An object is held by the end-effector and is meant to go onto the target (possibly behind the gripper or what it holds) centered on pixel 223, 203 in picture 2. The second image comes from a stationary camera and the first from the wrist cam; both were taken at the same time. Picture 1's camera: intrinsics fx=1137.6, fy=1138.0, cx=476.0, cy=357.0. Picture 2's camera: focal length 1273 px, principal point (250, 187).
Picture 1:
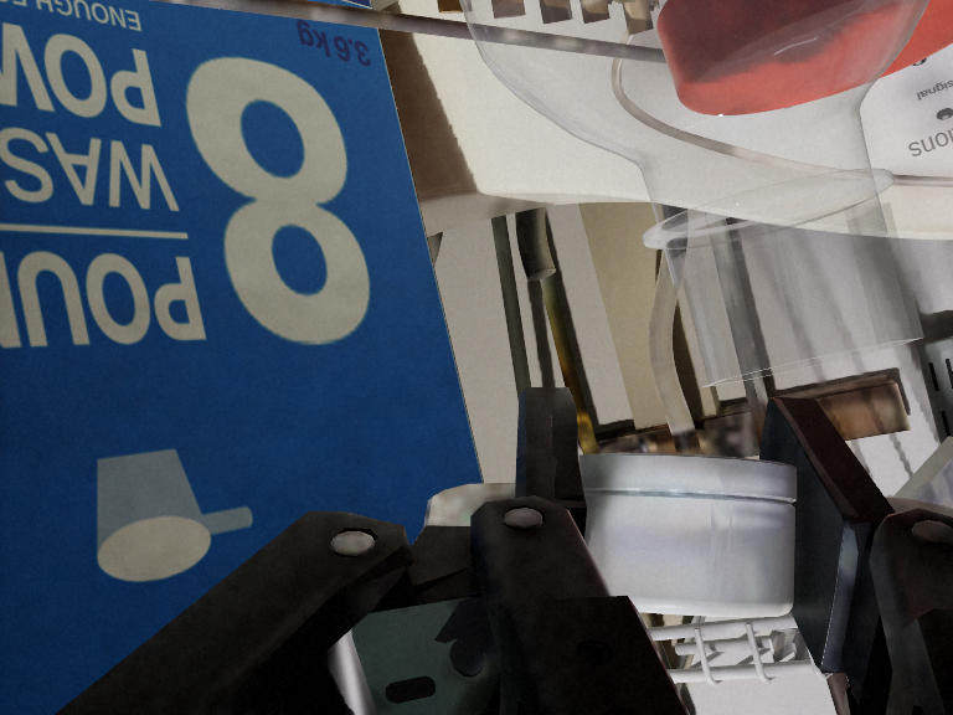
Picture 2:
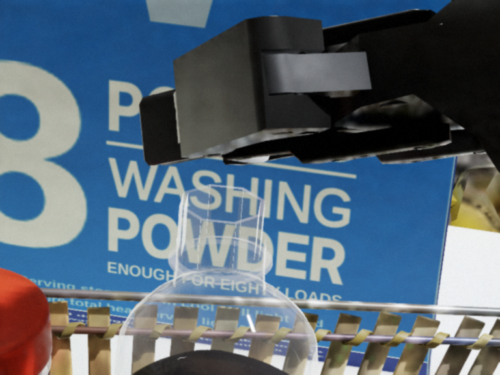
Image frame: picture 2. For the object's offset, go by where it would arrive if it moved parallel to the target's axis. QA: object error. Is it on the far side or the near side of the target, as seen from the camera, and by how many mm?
Far side, 23.8 mm
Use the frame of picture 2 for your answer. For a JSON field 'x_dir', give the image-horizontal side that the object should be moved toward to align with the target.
right
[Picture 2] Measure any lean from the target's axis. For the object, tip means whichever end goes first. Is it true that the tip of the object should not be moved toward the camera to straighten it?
Yes
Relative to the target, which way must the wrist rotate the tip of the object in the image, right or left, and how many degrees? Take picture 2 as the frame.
Right, 13 degrees
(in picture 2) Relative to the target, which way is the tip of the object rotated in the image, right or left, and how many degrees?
Left, 13 degrees
